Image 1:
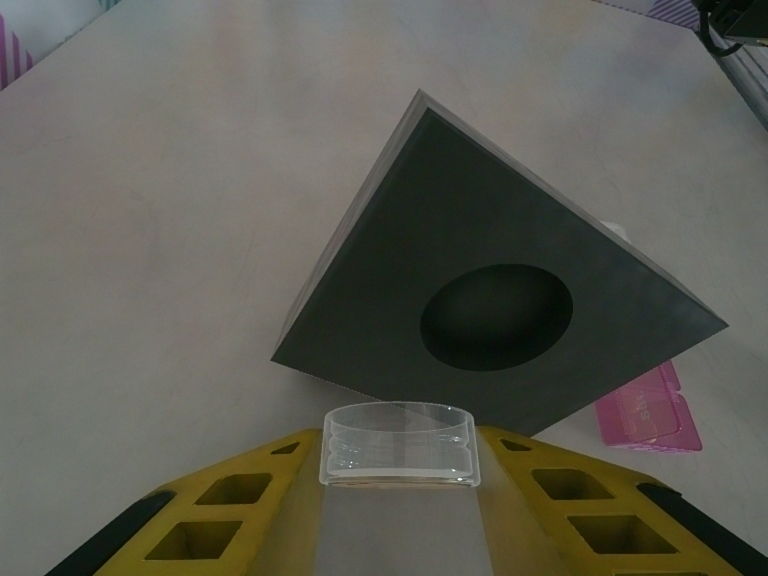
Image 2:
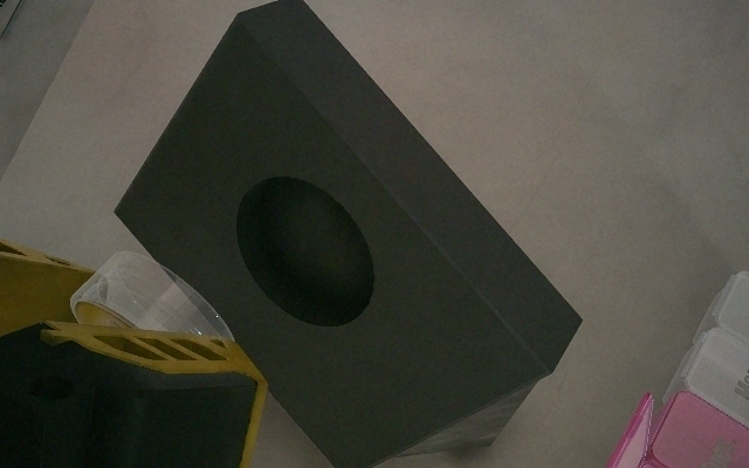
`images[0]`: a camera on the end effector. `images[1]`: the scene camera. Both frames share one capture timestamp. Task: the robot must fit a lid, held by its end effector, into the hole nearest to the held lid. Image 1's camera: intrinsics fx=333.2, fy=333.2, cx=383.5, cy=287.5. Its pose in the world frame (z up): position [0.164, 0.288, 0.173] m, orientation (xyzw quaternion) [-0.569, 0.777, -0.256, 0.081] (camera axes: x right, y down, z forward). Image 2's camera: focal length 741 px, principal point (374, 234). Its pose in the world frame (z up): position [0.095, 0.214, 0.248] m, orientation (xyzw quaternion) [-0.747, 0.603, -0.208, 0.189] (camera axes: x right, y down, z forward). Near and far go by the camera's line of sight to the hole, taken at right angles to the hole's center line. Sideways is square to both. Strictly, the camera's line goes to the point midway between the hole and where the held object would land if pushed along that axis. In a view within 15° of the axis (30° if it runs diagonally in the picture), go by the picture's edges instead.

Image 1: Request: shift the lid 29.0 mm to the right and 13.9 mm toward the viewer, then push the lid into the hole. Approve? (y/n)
No. Tilt the lid's back end 4.1° to the right and 18.3° toward the viewer, pivoting on its leading end. Then make that move, and guide it straight in.
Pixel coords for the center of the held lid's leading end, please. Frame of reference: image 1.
(398, 419)
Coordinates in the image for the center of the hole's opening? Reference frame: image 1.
(494, 325)
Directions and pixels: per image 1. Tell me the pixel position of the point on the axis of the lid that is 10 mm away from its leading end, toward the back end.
(398, 461)
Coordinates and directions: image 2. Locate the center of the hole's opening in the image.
(301, 254)
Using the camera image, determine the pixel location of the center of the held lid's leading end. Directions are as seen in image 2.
(174, 307)
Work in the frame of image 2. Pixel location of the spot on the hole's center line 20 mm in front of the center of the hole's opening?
(248, 295)
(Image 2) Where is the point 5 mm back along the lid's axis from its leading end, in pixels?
(160, 322)
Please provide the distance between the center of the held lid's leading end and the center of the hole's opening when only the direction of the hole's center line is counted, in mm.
16.0
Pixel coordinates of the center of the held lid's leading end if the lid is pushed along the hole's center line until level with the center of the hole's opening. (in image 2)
(217, 277)
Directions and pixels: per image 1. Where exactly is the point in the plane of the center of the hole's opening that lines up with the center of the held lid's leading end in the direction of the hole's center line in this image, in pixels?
(397, 370)
